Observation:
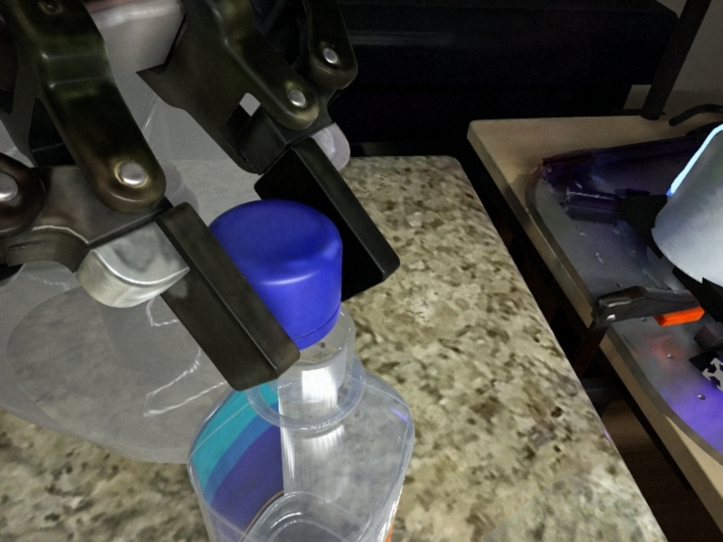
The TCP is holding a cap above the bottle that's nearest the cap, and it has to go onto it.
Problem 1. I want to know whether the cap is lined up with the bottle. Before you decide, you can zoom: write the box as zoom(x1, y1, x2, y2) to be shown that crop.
zoom(190, 160, 450, 420)
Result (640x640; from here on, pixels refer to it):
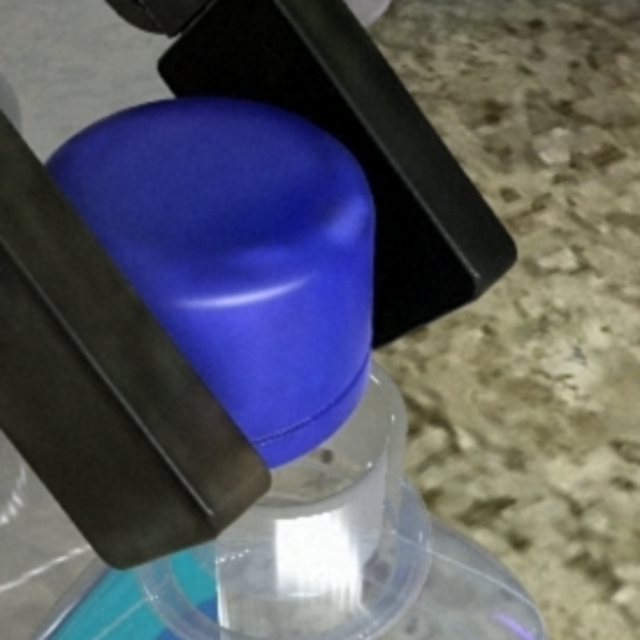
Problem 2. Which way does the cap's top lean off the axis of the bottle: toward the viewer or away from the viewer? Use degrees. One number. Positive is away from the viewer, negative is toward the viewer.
1.1
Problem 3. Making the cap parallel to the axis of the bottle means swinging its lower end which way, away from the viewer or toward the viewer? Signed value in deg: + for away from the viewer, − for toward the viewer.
1.1
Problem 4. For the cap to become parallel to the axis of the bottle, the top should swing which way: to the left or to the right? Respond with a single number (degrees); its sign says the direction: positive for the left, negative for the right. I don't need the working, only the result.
-0.2
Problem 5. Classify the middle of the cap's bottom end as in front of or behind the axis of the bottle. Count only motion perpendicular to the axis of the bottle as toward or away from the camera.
behind
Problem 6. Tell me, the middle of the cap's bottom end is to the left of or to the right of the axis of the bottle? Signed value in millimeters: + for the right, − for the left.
-7.1
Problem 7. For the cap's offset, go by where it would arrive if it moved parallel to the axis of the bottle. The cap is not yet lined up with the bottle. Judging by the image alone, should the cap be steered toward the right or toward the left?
Toward the right
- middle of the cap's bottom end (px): x=210, y=359
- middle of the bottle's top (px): x=283, y=419
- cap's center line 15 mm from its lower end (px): x=203, y=240
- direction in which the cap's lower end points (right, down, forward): [-0.06, 0.76, 0.65]
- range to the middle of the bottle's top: 13.5 cm
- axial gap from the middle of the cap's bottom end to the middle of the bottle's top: 8.0 mm
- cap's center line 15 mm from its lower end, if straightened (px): x=204, y=242
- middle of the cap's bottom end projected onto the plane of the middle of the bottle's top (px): x=213, y=414
